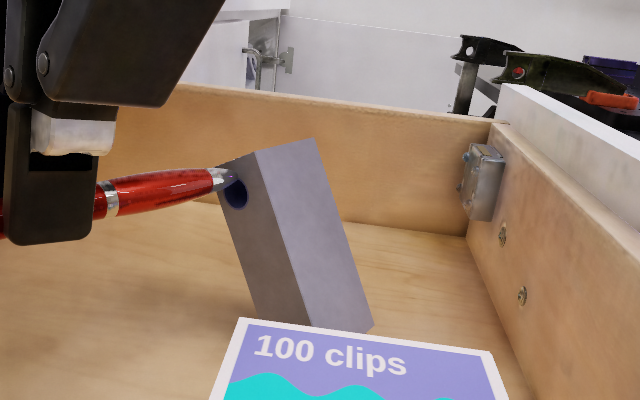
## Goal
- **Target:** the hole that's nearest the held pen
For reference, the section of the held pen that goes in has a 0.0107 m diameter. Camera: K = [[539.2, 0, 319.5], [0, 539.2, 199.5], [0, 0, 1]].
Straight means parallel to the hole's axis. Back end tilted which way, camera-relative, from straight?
Away from the camera.
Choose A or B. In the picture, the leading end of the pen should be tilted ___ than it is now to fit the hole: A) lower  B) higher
B
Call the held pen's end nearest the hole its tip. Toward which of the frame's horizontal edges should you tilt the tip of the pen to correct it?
Toward the top edge
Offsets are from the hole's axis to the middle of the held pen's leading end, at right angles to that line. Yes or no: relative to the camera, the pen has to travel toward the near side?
No
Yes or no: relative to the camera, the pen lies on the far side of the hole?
No
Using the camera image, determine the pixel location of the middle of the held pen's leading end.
(235, 176)
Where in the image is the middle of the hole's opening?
(235, 193)
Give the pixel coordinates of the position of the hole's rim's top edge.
(231, 178)
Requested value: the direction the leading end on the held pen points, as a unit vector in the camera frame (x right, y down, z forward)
[0.63, -0.17, 0.76]
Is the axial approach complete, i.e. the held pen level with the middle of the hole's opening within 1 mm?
Yes
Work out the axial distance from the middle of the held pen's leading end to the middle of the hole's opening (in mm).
0.5 mm
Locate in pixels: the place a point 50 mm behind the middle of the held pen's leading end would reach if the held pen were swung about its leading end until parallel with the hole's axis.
(127, 206)
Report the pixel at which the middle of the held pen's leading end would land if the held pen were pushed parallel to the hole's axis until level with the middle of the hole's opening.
(236, 175)
